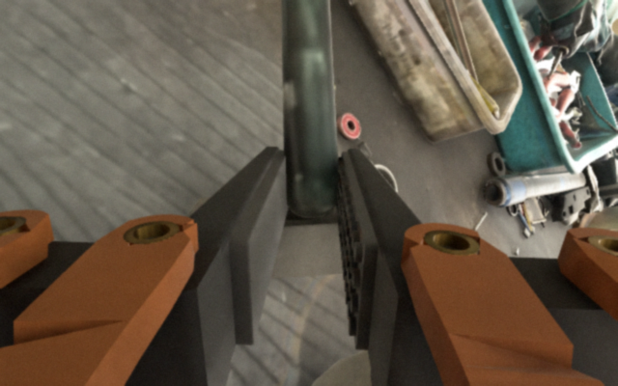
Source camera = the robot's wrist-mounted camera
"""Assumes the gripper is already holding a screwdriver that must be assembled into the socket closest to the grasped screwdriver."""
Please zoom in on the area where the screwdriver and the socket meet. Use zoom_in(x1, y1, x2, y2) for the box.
zoom_in(200, 0, 550, 350)
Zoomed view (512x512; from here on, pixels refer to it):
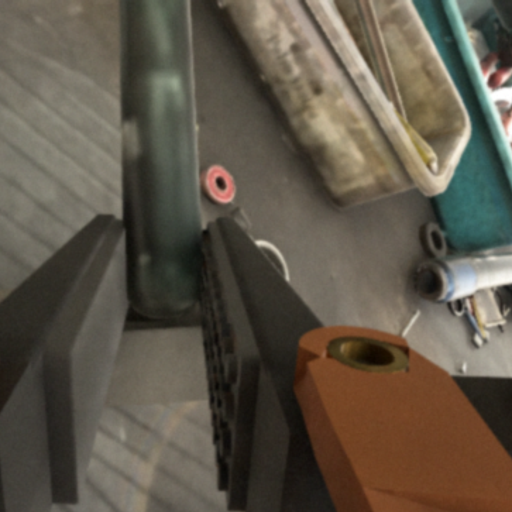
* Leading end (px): (165,315)
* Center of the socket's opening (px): (148,307)
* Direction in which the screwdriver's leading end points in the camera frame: [0.06, 0.92, 0.38]
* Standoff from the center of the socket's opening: 0.0013 m
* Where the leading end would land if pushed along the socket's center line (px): (166,320)
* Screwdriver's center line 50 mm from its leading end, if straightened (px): (153,77)

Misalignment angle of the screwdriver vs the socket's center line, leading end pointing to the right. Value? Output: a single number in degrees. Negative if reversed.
1

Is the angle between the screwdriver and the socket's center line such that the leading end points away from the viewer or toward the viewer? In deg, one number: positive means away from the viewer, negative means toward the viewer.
3

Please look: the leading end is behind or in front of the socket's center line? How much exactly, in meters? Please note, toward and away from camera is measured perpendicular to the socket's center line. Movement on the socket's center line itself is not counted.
In front, 0.0085 m

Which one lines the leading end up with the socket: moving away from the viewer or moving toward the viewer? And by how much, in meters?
Away, 0.0085 m

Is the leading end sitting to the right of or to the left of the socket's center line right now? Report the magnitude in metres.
Right, 0.0040 m

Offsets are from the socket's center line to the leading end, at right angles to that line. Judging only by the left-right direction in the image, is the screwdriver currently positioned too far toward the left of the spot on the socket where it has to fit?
No
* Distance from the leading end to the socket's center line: 0.0094 m
